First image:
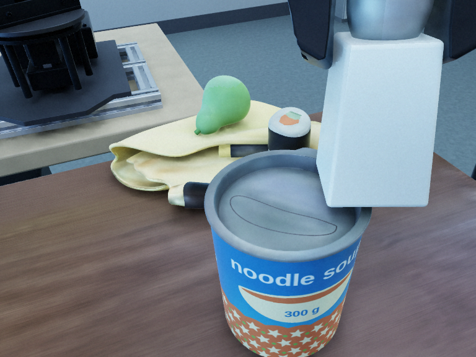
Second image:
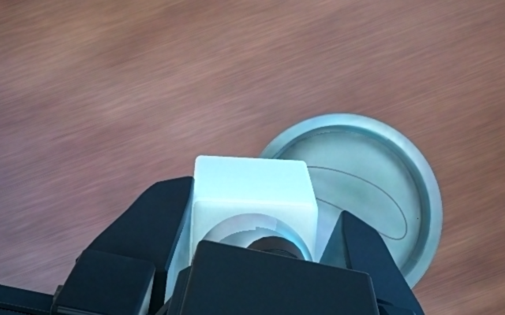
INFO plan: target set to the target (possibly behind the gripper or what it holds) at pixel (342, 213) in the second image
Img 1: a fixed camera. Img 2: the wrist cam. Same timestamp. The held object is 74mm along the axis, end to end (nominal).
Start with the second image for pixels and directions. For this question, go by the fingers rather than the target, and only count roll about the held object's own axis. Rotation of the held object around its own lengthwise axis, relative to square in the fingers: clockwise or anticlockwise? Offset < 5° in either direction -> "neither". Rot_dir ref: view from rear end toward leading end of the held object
Anticlockwise
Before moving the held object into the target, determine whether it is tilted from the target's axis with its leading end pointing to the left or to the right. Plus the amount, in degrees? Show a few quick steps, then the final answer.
Leading end at [248, 214]
30 mm back along its center line: [249, 236]
If it were straight, that would be at [249, 217]
The difference has a component of 0.1 px to the left
At about 3.75 px/mm, that's 0.1 / 3.75 = 0.0 mm
Its rear end leans asin(0.0 / 30) = 0° that way
=> 0°
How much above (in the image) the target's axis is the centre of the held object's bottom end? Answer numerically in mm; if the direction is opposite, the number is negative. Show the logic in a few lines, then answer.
Leading end at [248, 214], target at [342, 213]
Gap along the axis ≈ 4.4 mm
Pushed straight in, it lands at [248, 213]
Its miss has a component of 0.5 px toward the bottom of the picture
Scale that way ≈ 3.06 px/mm
Offset = 0.5 / 3.06 = 0.2 mm
=> -0.2
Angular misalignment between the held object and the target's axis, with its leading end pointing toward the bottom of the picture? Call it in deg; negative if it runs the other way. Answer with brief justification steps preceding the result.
Leading end at [248, 214]
30 mm back along its center line: [249, 236]
If it were straight, that would be at [249, 217]
The difference has a component of 19.3 px toward the bottom of the picture
At about 3.77 px/mm, that's 19.3 / 3.77 = 5.1 mm
Its rear end leans asin(5.1 / 30) = 10° that way, so its leading end points toward the top of the picture
=> -10
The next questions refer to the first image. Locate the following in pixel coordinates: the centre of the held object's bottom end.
[365, 183]
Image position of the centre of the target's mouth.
[286, 194]
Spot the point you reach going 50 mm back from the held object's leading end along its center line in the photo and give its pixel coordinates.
[382, 51]
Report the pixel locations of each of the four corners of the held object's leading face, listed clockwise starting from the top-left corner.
[315, 163], [397, 162], [428, 208], [326, 208]
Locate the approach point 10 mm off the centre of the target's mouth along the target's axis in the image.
[286, 175]
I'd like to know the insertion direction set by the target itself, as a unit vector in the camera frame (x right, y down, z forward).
[0.05, 0.79, 0.62]
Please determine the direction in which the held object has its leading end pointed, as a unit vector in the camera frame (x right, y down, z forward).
[0.05, 0.88, 0.47]
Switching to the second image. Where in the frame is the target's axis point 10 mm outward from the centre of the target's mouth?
[348, 214]
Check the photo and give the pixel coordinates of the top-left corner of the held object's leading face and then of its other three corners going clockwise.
[196, 154], [306, 160], [298, 272], [191, 267]
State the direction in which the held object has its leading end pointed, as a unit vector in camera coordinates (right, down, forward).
[-0.02, -0.10, 0.99]
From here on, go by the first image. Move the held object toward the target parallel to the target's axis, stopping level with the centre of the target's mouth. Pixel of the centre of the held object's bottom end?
[363, 191]
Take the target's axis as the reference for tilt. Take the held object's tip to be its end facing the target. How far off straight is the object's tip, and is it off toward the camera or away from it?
10°, toward the camera
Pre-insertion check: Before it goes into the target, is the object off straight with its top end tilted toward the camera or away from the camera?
Its top end is tilted 10° away from the camera.
